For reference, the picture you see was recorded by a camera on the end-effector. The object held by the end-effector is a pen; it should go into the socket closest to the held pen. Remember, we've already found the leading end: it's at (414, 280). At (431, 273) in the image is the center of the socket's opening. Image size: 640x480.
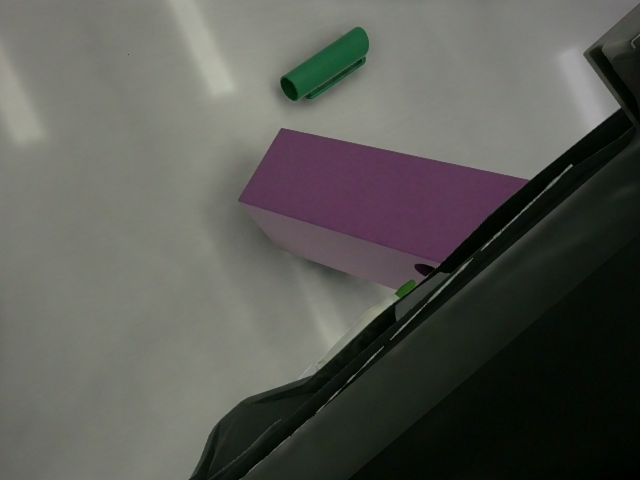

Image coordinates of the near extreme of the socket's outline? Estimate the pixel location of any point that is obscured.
(433, 267)

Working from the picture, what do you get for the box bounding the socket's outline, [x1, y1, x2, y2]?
[414, 263, 448, 282]

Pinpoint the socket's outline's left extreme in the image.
(414, 265)

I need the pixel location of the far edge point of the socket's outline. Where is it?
(428, 278)

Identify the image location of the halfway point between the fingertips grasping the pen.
(287, 417)

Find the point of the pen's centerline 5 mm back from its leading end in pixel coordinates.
(402, 293)

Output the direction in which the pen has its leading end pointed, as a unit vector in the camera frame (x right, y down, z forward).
[0.69, -0.69, 0.24]

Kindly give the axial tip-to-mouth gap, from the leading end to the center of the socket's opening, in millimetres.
5.8 mm

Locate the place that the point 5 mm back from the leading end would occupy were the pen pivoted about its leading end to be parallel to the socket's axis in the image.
(407, 296)

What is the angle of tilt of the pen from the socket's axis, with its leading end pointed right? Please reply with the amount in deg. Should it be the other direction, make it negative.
17

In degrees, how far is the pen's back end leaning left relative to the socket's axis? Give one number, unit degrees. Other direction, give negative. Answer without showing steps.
17

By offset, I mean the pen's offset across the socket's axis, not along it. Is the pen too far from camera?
No

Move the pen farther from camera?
Yes
